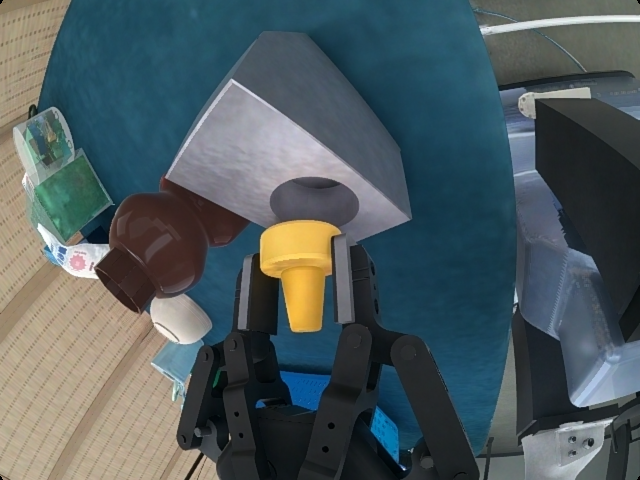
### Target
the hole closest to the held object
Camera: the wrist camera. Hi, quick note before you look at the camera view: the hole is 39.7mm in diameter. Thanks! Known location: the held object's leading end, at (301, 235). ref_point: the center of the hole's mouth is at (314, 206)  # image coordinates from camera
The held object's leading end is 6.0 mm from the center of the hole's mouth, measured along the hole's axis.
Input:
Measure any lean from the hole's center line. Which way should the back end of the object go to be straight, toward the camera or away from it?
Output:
Toward the camera, by 8°.
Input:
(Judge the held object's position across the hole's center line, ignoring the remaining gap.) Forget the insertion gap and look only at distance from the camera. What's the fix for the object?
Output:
Move it toward the camera.
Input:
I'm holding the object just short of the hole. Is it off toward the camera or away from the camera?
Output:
It's off away from the camera.
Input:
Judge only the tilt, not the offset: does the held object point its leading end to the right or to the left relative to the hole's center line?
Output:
left
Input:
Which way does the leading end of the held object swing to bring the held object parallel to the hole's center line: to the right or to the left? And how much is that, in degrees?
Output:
right, 7°
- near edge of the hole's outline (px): (317, 176)
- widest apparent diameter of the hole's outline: 90 px
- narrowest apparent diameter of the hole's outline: 53 px
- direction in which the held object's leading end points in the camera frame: [-0.07, -0.93, 0.35]
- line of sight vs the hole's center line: 54°
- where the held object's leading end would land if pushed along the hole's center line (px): (302, 225)
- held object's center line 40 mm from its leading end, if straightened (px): (293, 318)
